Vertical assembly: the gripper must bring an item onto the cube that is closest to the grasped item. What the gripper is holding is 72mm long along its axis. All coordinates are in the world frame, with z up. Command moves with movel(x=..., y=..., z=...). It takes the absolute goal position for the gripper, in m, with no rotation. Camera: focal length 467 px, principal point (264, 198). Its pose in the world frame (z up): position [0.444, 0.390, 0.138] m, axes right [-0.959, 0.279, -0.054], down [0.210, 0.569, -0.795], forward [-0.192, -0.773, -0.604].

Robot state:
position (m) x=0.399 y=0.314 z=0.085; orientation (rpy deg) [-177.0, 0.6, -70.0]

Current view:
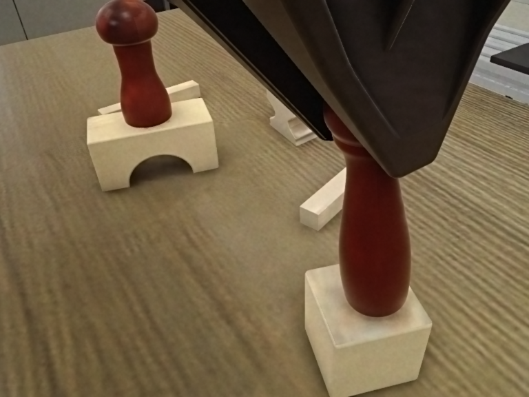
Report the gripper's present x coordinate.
0.399 m
